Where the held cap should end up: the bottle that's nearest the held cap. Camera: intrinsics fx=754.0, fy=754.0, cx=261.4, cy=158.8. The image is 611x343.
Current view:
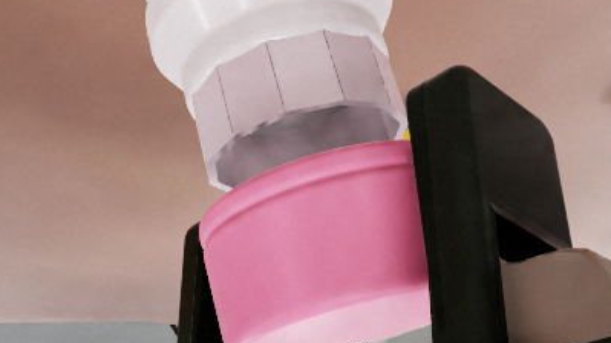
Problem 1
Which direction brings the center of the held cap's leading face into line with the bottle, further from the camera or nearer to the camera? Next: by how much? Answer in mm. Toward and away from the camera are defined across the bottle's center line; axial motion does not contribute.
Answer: 8 mm further
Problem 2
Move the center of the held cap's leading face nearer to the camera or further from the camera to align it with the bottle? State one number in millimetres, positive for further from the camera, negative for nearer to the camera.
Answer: 8
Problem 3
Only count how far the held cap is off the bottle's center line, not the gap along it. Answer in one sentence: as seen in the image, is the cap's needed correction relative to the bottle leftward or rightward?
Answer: Its needed correction is leftward.
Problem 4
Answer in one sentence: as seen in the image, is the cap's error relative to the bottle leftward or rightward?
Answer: Its error is rightward.
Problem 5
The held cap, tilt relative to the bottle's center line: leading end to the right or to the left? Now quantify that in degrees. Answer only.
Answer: 0°
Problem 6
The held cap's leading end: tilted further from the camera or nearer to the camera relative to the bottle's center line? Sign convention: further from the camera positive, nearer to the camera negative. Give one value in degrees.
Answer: -1
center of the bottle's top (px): (307, 153)
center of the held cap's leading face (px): (330, 197)
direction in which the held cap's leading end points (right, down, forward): [-0.22, -0.90, 0.38]
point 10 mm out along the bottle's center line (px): (323, 209)
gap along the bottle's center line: 11 mm
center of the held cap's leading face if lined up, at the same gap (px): (325, 216)
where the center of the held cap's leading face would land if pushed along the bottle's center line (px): (310, 130)
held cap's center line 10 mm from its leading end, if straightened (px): (348, 262)
